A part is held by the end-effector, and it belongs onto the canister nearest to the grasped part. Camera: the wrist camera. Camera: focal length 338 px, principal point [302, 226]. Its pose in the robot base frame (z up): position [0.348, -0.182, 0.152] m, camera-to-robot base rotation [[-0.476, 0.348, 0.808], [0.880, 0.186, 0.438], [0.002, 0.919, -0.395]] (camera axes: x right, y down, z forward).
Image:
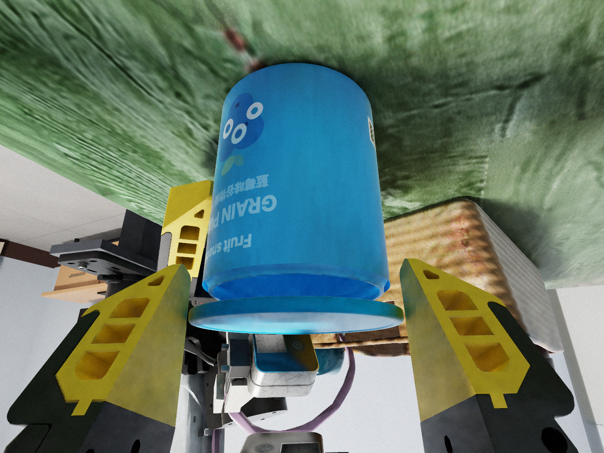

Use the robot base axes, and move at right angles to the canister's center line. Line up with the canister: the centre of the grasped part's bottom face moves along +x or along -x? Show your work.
Move right ≈ -0.1 mm, along [-0.46, 0.89, 0.00]
Move to the far side ≈ 7.3 mm, along [0.89, 0.46, 0.00]
x: -0.1 × -0.46 + 7.3 × 0.89 = 6.5 mm
Answer: +x
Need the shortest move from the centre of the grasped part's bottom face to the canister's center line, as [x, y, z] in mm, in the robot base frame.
[6.5, 3.3, 0.0]
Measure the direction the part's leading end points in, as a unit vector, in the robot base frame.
[-0.02, -0.01, -1.00]
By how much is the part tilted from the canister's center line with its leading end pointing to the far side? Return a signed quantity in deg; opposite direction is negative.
-1
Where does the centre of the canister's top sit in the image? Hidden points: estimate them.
[296, 296]
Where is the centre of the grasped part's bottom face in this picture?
[296, 314]
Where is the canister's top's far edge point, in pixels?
[296, 310]
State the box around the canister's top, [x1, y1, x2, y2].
[208, 273, 383, 310]
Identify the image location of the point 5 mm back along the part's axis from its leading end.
[296, 325]
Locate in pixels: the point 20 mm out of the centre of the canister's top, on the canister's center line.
[296, 336]
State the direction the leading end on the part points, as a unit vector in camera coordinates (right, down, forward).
[0.00, -0.93, 0.38]
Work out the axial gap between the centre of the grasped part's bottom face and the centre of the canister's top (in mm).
10.5 mm
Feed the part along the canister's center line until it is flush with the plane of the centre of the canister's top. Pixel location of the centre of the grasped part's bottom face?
[296, 293]
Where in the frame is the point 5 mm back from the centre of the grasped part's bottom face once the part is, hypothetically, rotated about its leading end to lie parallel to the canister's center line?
[296, 325]
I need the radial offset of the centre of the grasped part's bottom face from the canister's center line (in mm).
7.3 mm
